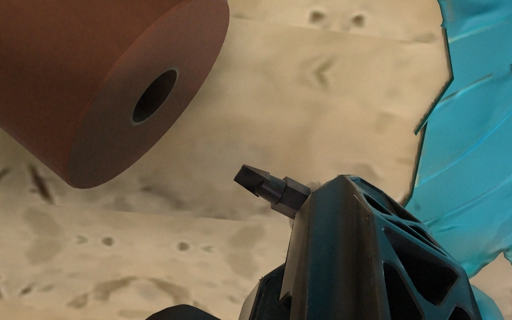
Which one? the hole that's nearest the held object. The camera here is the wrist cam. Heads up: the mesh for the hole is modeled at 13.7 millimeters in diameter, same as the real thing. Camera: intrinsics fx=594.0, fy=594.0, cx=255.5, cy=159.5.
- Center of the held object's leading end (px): (238,172)
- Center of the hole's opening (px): (155,96)
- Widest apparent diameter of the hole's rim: 66 px
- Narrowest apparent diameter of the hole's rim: 21 px
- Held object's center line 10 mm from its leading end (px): (280,193)
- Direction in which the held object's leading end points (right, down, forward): [-0.86, -0.44, -0.26]
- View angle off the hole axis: 72°
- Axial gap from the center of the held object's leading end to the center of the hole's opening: 23.6 mm
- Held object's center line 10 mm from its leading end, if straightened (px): (277,203)
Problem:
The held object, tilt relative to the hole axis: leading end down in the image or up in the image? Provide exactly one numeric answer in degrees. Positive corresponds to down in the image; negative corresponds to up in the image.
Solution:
11
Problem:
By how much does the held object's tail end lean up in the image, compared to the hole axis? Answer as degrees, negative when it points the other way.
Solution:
11
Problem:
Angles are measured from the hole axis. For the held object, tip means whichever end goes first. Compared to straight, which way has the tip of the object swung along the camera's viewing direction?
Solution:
Toward the camera
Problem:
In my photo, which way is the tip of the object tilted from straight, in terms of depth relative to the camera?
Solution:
Toward the camera
